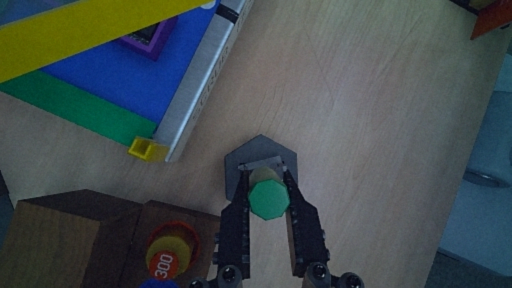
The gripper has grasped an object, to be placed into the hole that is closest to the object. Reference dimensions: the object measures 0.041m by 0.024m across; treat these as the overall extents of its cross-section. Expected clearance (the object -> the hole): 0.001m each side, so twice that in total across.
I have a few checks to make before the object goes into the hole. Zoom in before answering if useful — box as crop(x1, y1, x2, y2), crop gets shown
crop(210, 70, 360, 220)
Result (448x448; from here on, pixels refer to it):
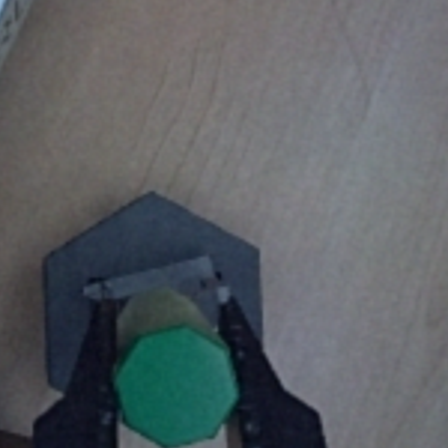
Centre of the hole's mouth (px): (157, 316)
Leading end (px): (154, 306)
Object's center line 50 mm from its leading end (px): (161, 330)
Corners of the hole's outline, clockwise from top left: (87, 278), (221, 272), (224, 353), (90, 361)
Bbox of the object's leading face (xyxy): [80, 253, 227, 360]
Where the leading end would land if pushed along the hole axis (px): (151, 305)
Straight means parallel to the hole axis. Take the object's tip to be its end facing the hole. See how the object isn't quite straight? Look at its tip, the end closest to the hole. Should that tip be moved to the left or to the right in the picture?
Left
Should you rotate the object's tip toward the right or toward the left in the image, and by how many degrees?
Toward the left, 7°
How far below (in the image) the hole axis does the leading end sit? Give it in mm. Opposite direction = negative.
-3.2
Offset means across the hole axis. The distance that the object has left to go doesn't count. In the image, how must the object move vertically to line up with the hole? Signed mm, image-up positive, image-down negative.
-3.2 mm
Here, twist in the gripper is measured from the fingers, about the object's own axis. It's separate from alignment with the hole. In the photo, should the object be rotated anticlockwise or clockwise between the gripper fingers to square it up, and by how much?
It should be rotated 13° clockwise between the fingers.
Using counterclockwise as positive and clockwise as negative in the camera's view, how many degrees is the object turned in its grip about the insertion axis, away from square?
+13°
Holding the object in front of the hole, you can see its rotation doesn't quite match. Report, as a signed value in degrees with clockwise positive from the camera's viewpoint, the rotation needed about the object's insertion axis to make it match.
+12 degrees
